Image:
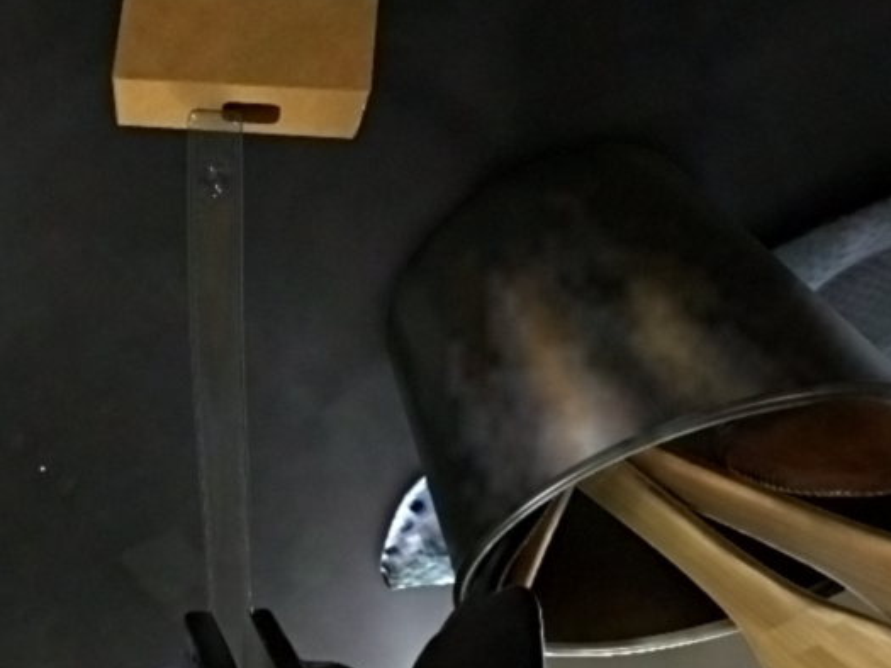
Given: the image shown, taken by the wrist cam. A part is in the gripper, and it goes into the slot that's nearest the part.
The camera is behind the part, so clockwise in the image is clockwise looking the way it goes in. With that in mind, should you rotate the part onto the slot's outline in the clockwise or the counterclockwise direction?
Rotate it in the counterclockwise direction.
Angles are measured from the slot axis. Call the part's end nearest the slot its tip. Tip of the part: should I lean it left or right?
Right.
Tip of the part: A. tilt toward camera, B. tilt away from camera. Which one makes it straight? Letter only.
B
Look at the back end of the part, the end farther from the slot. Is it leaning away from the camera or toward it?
Away
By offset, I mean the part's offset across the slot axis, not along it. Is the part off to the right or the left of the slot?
It's off to the left.
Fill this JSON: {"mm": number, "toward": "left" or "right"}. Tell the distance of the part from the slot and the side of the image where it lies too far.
{"mm": 10.2, "toward": "left"}
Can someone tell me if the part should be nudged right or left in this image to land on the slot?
It should be nudged right.
